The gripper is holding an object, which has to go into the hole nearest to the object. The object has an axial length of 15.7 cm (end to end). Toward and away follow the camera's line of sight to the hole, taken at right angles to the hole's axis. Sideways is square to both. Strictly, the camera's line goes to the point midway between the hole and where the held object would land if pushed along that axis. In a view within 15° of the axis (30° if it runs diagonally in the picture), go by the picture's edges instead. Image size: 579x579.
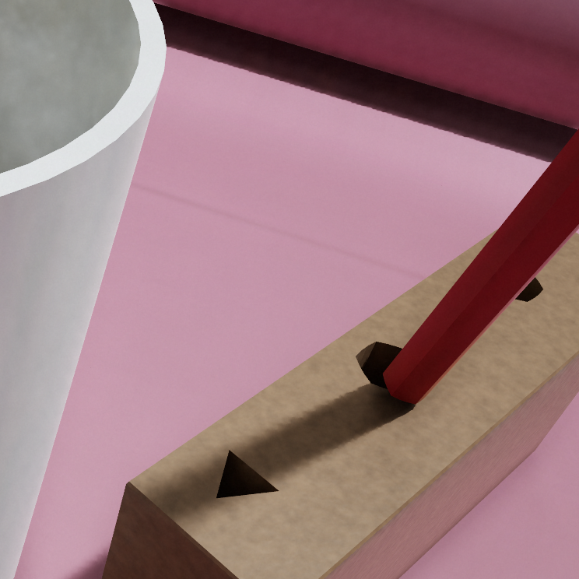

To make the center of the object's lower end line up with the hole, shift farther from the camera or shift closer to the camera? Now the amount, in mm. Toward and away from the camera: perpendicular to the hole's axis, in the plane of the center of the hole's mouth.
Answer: farther, 6 mm

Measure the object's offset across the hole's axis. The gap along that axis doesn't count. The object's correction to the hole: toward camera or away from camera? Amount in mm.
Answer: Away from camera, 6 mm.

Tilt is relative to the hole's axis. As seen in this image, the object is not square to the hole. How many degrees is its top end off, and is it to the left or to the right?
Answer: 8 degrees, to the right

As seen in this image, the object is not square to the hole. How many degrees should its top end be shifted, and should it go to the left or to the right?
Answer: 8 degrees, to the left

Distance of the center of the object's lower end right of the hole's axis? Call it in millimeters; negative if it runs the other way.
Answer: 3

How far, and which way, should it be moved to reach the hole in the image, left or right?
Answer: 3 mm left

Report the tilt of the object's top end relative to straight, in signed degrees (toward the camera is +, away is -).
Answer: +11°

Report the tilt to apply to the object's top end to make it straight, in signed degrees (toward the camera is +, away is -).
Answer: -11°
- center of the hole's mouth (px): [391, 367]
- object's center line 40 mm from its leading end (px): [540, 226]
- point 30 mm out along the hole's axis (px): [464, 226]
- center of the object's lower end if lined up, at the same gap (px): [399, 353]
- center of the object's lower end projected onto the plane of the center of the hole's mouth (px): [399, 395]
